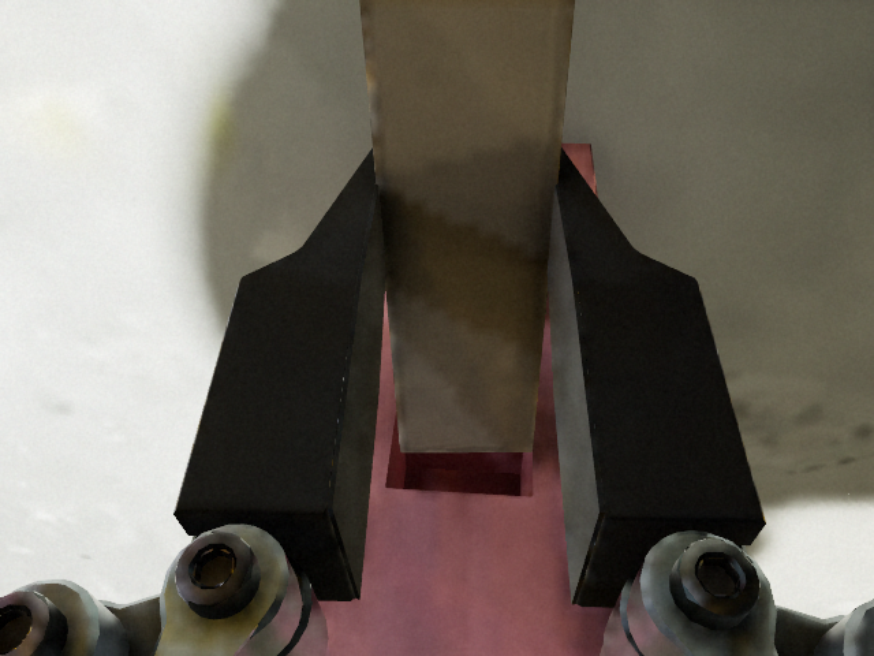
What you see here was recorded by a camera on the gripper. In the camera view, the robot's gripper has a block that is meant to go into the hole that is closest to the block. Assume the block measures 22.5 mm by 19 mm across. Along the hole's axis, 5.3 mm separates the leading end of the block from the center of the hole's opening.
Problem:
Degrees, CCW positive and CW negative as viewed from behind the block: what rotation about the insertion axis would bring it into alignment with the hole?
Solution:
-4°
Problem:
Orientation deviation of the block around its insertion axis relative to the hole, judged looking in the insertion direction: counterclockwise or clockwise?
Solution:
counterclockwise
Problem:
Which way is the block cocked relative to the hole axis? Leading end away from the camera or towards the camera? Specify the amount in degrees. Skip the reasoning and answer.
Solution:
7° towards
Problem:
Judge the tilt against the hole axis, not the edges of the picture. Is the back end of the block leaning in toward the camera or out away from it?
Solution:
away
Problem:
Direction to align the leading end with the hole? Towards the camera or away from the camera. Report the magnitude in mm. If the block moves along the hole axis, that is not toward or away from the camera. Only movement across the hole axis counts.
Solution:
2 mm towards
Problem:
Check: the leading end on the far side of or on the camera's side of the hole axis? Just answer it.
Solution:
far side
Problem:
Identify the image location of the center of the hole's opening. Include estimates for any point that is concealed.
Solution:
[462, 439]
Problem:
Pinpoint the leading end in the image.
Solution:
[465, 412]
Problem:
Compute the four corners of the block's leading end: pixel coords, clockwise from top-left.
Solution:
[405, 375], [524, 375], [532, 453], [400, 453]
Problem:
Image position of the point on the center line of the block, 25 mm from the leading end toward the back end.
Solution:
[465, 302]
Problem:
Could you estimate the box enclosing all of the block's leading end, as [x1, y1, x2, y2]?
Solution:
[400, 375, 532, 453]
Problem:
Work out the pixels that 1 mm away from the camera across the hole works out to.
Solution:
4.6
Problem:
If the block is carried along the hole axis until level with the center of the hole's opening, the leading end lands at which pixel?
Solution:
[465, 429]
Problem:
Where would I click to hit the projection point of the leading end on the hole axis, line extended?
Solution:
[462, 422]
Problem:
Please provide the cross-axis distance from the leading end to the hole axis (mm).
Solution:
2
